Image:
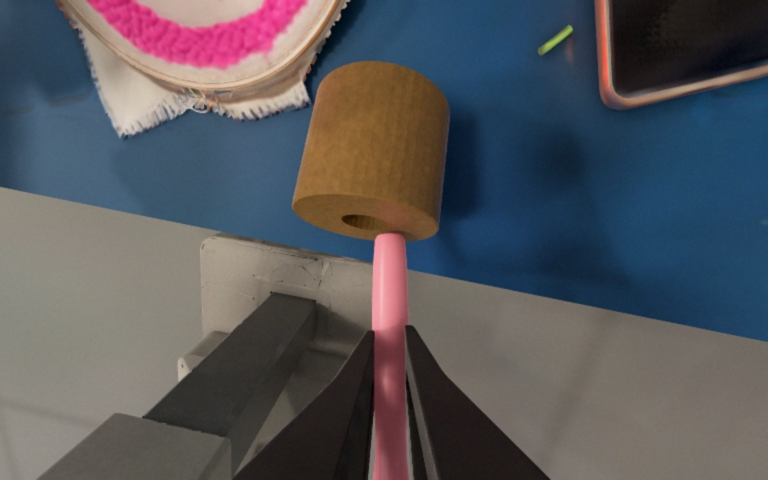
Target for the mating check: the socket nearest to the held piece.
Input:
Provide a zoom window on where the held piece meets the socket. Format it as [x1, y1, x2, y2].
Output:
[280, 210, 490, 420]
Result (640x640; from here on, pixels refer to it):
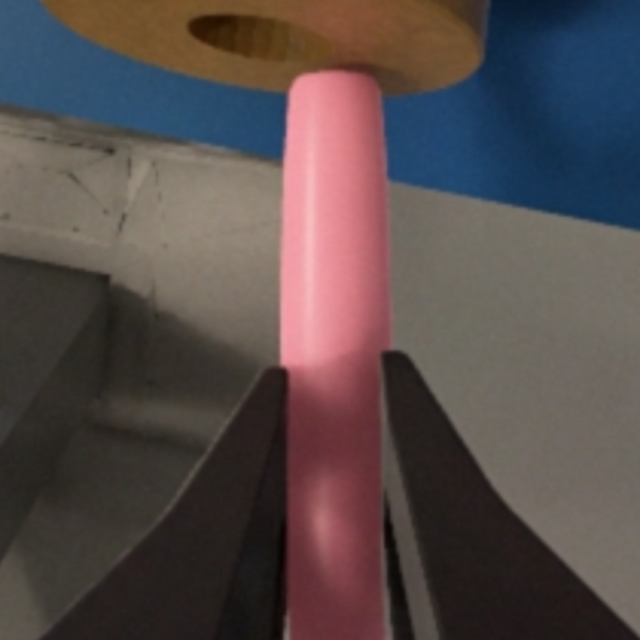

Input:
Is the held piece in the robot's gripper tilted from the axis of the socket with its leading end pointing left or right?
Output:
Left

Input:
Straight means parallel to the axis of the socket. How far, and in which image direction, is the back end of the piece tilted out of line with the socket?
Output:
8° to the right

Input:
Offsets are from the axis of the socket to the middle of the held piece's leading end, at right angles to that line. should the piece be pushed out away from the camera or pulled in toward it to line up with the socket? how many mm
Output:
pulled in toward the camera, 4.7 mm

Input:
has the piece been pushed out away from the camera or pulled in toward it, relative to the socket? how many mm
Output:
pushed out away from the camera, 4.7 mm

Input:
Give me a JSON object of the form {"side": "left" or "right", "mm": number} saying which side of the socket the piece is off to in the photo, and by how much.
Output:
{"side": "right", "mm": 10.1}

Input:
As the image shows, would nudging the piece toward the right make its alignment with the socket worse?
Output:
Yes

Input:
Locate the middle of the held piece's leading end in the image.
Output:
(334, 81)

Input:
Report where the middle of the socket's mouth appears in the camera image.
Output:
(260, 39)

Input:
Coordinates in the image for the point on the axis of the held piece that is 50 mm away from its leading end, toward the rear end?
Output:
(336, 497)

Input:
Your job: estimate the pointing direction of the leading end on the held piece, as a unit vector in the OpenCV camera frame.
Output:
[0.00, -0.97, 0.23]

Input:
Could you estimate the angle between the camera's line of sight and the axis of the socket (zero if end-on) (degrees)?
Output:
74 degrees

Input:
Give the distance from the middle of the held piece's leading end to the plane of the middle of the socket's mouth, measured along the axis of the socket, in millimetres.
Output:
2.7 mm

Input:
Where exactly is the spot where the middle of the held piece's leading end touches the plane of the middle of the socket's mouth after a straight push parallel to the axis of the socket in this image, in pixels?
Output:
(337, 61)

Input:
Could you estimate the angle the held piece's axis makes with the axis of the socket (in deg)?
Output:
8 degrees
